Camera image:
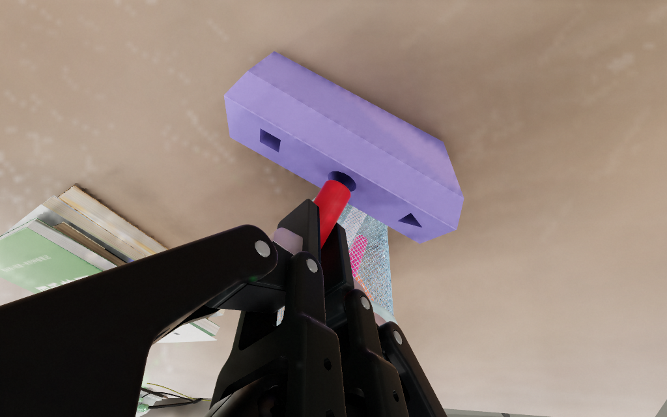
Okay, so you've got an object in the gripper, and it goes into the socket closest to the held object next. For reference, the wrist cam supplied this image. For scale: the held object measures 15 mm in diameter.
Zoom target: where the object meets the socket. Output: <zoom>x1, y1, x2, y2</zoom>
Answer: <zoom>280, 140, 380, 240</zoom>
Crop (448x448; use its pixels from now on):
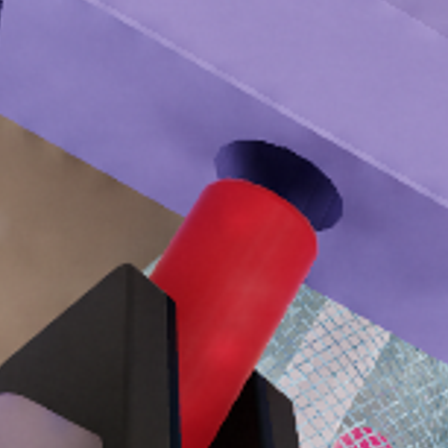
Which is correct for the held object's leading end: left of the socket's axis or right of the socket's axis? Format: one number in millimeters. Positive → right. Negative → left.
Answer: 0.1
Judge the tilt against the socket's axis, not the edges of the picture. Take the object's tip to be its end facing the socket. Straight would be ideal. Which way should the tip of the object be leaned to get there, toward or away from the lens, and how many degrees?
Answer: Away from the lens, 5°
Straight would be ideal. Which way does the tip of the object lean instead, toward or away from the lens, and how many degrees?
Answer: Toward the lens, 5°
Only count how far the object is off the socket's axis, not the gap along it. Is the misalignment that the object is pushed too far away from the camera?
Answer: No
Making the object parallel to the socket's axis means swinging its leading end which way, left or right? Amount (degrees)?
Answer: 3° left
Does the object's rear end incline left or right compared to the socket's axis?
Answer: Left
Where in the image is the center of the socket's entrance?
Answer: (277, 187)
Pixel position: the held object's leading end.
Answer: (264, 215)
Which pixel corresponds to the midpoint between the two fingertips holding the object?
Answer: (143, 387)
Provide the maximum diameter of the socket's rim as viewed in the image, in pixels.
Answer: 139
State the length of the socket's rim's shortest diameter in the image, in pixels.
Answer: 74
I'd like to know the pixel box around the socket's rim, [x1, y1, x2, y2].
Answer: [214, 139, 342, 231]
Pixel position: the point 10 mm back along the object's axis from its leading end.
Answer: (222, 285)
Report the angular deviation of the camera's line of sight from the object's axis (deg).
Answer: 65
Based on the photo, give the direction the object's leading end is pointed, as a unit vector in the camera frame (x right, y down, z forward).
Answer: [0.47, -0.81, 0.35]
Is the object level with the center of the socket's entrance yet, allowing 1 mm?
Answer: No
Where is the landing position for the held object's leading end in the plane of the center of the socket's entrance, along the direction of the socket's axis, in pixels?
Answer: (283, 178)
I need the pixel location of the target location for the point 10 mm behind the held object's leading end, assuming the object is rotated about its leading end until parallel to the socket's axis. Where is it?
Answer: (228, 284)
